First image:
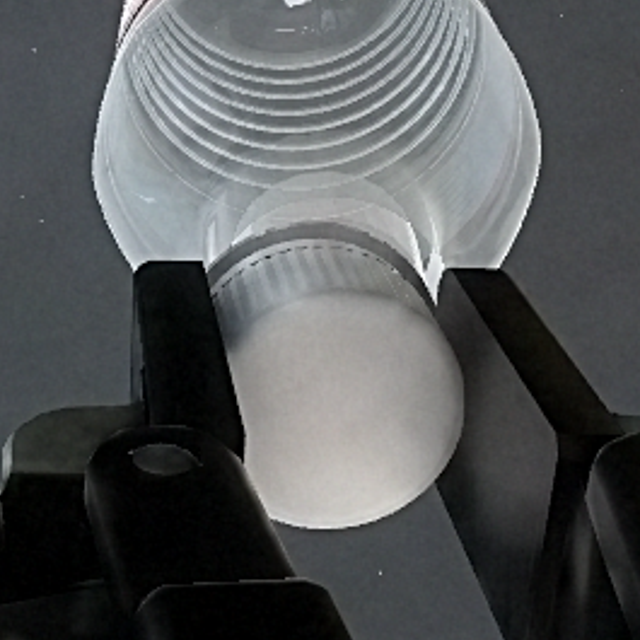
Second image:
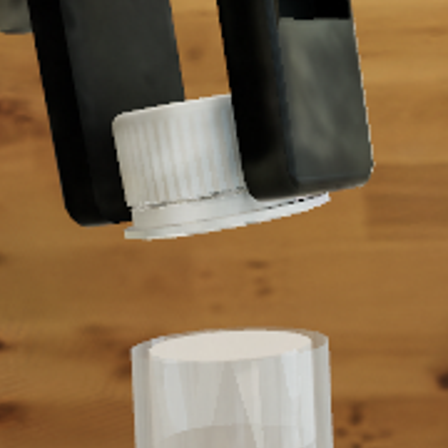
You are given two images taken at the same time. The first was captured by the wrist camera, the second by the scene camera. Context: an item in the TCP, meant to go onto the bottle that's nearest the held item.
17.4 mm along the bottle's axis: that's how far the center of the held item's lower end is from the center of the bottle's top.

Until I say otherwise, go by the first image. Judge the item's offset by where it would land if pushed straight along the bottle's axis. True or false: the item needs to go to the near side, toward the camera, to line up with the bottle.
False

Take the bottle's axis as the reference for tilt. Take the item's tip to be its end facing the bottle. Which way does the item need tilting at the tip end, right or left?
Right
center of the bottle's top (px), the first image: [329, 306]
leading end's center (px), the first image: [305, 343]
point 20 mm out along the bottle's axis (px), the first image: [339, 392]
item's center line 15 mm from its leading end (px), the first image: [331, 409]
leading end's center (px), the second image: [229, 221]
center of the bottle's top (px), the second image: [230, 344]
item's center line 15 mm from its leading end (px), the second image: [208, 110]
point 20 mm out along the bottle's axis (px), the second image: [224, 199]
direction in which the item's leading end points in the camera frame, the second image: [0.17, 0.98, 0.05]
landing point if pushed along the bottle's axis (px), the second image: [234, 351]
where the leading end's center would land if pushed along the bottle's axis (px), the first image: [299, 271]
